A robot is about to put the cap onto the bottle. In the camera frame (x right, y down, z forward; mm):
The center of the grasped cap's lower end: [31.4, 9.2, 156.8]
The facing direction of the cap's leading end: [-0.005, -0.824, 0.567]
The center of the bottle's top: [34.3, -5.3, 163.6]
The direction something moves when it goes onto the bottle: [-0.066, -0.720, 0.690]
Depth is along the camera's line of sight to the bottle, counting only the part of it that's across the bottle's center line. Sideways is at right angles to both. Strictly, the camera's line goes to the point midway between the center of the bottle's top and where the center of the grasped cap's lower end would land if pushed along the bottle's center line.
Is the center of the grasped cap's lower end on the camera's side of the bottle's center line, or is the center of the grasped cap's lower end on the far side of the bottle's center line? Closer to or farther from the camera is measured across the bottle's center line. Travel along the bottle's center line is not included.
far side
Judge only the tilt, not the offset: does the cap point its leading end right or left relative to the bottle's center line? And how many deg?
6° right
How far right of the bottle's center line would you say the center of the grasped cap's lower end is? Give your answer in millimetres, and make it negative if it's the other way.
-5
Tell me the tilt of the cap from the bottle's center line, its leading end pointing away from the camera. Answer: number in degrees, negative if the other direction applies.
-8
